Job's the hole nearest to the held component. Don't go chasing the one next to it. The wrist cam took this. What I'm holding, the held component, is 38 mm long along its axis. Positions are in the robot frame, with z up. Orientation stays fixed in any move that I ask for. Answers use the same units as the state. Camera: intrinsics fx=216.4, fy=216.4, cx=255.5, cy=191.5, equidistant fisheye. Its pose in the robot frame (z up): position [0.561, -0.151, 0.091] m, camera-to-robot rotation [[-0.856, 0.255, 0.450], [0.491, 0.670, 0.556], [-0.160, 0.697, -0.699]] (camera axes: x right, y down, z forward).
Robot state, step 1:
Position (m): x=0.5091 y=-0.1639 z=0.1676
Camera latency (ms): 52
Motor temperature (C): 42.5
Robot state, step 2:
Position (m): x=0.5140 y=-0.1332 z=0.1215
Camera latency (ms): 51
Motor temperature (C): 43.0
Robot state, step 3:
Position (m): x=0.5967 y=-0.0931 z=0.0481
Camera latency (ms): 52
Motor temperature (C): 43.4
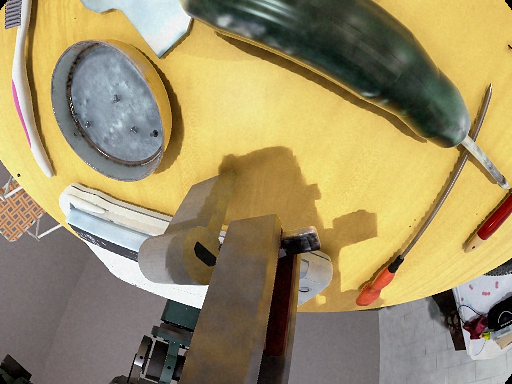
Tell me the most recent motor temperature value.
43.4 C

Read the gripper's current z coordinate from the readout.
0.0481

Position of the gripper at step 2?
x=0.5140 y=-0.1332 z=0.1215

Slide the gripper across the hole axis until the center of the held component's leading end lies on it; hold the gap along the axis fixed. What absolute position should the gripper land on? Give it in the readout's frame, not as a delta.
x=0.5967 y=-0.0968 z=0.0503

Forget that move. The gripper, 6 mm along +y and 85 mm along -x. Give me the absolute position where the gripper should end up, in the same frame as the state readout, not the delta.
x=0.5117 y=-0.0871 z=0.0481
